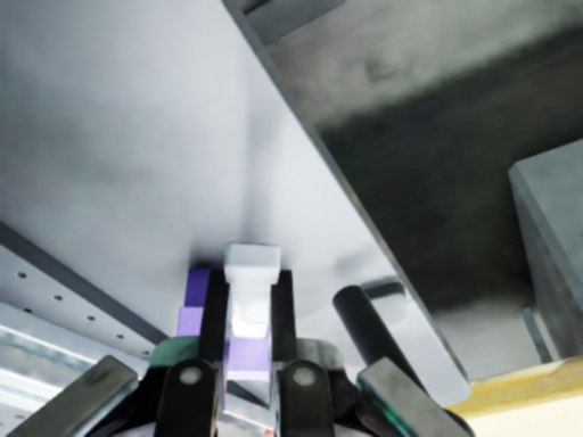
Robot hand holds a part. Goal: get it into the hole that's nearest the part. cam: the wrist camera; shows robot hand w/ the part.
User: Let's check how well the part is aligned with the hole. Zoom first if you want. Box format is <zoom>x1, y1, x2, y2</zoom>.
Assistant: <zoom>200, 270, 320, 390</zoom>
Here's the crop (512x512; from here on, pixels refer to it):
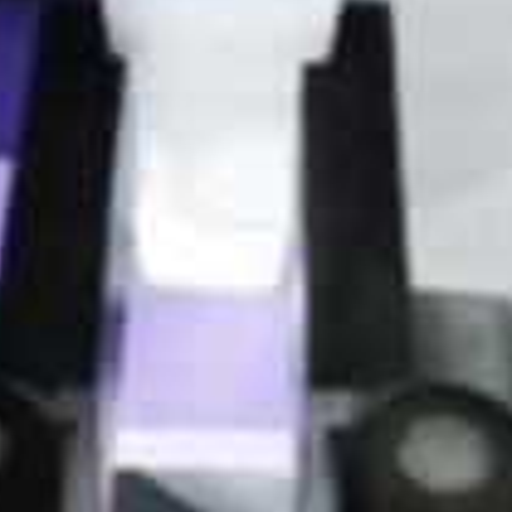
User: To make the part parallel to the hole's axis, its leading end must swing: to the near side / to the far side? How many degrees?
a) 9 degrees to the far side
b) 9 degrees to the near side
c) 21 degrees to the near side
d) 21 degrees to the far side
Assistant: b
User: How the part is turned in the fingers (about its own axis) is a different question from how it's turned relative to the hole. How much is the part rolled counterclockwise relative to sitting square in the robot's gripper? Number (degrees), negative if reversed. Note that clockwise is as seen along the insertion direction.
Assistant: 0
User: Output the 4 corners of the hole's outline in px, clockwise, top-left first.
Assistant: (122, 212), (266, 216), (265, 287), (118, 284)
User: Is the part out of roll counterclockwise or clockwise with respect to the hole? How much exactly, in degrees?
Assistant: 0 degrees
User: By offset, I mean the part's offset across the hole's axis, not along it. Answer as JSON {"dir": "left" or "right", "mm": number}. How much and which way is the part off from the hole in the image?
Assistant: {"dir": "right", "mm": 2.4}
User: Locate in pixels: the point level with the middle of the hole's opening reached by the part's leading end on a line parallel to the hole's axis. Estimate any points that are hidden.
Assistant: (213, 254)
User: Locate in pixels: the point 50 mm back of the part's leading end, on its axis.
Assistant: (219, 168)
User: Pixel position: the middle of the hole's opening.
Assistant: (193, 249)
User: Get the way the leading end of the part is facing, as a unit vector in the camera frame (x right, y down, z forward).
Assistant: [-0.09, 0.37, 0.92]
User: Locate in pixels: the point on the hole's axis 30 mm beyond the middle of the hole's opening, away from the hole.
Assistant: (203, 160)
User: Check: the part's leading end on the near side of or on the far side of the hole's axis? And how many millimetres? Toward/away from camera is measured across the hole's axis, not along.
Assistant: near side, 0.3 mm
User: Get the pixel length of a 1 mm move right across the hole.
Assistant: 8.4
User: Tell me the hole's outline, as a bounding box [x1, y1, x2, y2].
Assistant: [118, 212, 266, 287]
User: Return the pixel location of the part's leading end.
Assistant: (213, 252)
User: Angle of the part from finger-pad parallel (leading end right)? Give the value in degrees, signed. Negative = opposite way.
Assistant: -1
